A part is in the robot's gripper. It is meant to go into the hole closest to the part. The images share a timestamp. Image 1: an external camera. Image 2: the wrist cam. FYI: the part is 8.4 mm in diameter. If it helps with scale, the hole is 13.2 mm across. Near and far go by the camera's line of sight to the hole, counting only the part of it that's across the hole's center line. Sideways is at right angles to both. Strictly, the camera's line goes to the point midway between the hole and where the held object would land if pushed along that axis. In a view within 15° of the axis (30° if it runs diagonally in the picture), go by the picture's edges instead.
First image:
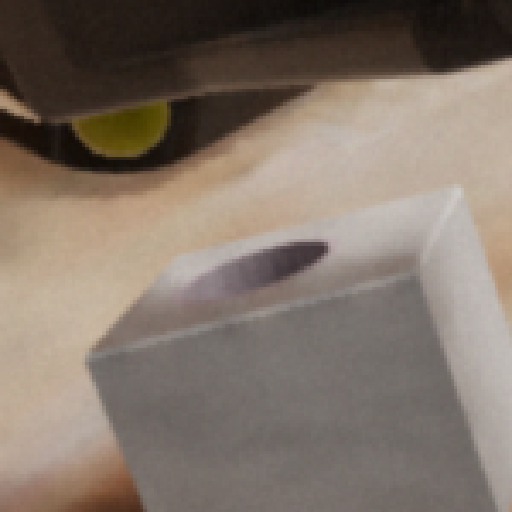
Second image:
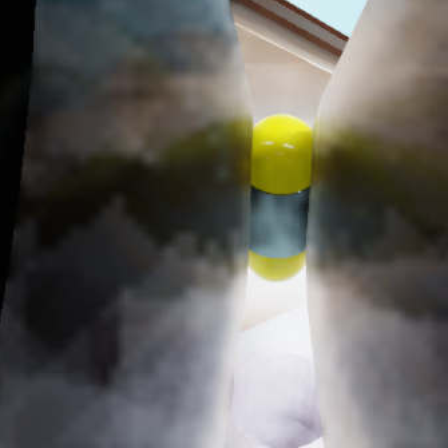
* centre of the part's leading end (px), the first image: (137, 153)
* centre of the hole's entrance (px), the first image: (256, 270)
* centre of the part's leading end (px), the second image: (275, 272)
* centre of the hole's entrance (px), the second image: (283, 398)
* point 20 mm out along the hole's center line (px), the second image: (295, 277)
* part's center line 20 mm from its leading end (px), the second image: (282, 135)
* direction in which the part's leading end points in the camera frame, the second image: [-0.07, 0.85, 0.52]
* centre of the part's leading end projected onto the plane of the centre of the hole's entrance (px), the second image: (269, 347)
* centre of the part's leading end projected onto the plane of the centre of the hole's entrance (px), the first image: (185, 281)

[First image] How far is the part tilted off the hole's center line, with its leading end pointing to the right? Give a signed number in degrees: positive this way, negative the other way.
1

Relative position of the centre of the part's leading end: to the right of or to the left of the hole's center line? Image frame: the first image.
left

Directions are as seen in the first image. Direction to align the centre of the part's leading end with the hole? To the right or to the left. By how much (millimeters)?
right, 6 mm

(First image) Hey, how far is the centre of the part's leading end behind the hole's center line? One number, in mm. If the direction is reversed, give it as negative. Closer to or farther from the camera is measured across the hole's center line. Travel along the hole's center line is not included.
5

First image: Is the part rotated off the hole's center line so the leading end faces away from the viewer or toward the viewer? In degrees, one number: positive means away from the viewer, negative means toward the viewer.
1
